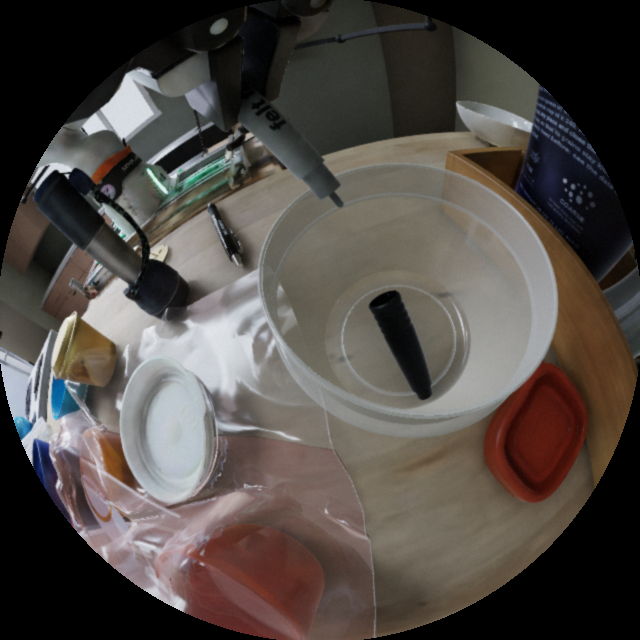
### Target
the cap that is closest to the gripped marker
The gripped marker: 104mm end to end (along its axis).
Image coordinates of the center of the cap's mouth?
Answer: (383, 298)

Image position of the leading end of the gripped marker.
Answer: (342, 207)

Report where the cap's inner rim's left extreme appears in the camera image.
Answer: (369, 305)

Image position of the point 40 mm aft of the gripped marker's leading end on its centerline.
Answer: (265, 121)

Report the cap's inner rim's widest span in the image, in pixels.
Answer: 30 px

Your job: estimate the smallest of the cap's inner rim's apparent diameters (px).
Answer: 10 px

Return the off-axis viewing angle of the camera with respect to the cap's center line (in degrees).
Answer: 71.1°

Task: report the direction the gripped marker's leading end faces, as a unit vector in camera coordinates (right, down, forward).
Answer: [0.62, 0.56, 0.55]

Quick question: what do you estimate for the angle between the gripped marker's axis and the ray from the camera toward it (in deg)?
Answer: 74.6°

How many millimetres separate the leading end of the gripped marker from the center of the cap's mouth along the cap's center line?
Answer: 35.1 mm

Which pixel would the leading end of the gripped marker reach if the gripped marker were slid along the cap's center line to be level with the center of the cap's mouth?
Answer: (388, 291)

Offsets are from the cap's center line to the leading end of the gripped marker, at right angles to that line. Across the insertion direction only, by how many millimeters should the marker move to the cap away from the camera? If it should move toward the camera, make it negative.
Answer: -4.3 mm

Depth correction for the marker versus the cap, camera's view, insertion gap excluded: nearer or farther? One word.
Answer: nearer

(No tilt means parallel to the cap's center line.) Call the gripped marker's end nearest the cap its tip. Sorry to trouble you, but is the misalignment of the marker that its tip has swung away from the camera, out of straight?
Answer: Yes

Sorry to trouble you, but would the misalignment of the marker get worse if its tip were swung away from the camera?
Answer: Yes
